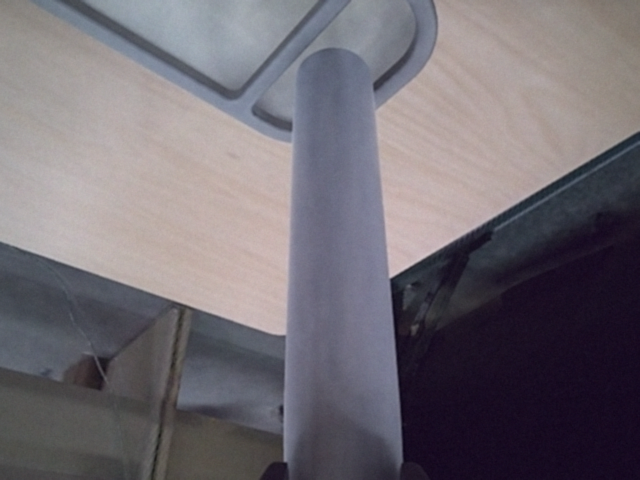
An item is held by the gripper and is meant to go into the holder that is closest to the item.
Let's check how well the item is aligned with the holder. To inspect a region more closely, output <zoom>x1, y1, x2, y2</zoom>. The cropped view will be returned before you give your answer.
<zoom>120, 0, 450, 330</zoom>
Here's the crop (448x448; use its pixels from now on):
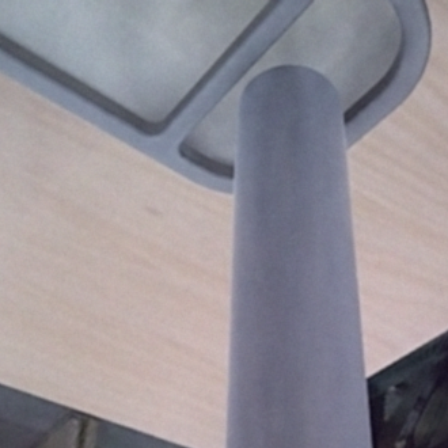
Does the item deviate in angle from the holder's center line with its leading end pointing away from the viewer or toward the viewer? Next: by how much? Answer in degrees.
0.9° away
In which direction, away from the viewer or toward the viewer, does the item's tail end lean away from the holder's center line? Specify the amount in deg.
0.9° toward
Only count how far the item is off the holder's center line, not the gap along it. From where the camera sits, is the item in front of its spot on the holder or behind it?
in front
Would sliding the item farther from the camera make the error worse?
No
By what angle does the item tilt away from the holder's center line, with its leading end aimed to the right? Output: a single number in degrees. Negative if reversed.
-1.2
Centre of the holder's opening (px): (296, 101)
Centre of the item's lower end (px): (289, 105)
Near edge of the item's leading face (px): (289, 61)
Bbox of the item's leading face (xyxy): [238, 61, 340, 145]
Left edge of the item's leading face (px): (238, 106)
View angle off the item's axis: 37.8°
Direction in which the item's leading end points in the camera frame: [0.00, -0.80, 0.59]
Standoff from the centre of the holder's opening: 0.0039 m
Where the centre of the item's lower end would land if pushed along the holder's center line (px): (289, 95)
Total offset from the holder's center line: 0.0026 m
